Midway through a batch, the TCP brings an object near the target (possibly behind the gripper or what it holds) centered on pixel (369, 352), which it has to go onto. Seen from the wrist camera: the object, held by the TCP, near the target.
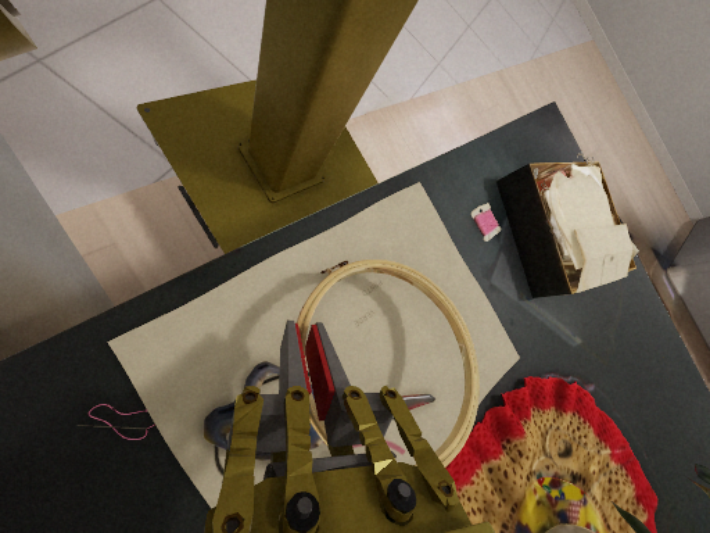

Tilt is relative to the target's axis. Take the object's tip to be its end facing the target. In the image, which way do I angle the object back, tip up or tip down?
Tip up

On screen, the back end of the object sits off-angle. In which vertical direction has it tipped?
Up

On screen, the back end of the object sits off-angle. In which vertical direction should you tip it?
Down

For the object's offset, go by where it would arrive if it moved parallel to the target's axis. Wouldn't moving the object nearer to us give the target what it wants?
No

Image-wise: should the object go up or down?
Down
